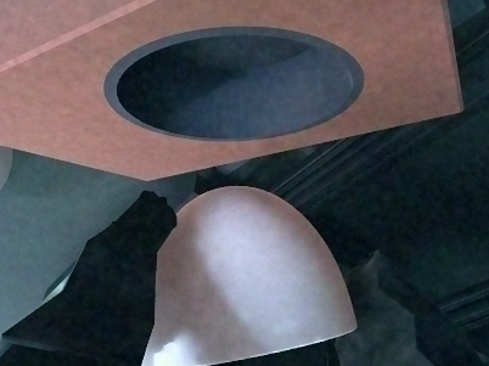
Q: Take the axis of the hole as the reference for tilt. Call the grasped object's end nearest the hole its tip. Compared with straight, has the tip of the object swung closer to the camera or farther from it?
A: farther
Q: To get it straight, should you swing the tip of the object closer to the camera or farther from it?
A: closer
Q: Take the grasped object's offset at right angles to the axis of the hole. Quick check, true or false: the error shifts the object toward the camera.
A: False
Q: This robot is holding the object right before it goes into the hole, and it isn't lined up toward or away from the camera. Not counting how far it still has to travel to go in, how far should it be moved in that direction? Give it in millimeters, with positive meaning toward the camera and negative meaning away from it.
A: +11 mm
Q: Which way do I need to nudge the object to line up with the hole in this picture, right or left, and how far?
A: Right, 3 mm
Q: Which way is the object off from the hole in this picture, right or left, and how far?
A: Left, 3 mm
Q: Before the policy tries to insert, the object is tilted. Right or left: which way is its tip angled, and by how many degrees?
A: Left, 6 degrees
